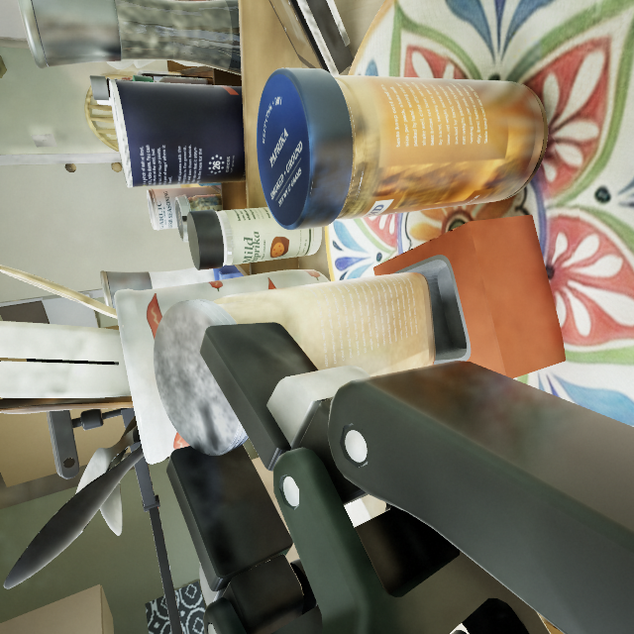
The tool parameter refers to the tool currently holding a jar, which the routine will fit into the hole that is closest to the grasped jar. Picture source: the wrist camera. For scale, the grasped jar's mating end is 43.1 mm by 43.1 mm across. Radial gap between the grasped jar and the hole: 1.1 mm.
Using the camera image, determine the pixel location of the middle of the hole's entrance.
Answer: (425, 313)
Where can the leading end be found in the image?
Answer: (390, 321)
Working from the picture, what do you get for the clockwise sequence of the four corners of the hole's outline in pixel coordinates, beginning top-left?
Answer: (388, 278), (446, 255), (470, 358), (408, 362)
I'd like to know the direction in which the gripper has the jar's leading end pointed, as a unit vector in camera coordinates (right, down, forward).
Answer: [0.65, -0.14, 0.75]
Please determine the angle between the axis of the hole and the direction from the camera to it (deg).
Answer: 51.5
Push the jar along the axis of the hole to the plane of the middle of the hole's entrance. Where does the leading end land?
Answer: (424, 314)
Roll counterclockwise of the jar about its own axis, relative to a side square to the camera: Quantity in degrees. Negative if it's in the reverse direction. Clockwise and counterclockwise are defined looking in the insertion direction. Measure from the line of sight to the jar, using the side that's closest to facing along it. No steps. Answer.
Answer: -12.9
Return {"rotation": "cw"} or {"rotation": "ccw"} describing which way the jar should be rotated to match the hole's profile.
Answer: {"rotation": "ccw"}
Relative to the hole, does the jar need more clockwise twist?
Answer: No.
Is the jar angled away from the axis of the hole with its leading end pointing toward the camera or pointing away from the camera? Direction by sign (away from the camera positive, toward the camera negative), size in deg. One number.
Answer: 24.0
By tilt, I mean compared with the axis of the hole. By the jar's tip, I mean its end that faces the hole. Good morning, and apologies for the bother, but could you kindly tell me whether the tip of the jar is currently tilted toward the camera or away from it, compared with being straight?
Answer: Away
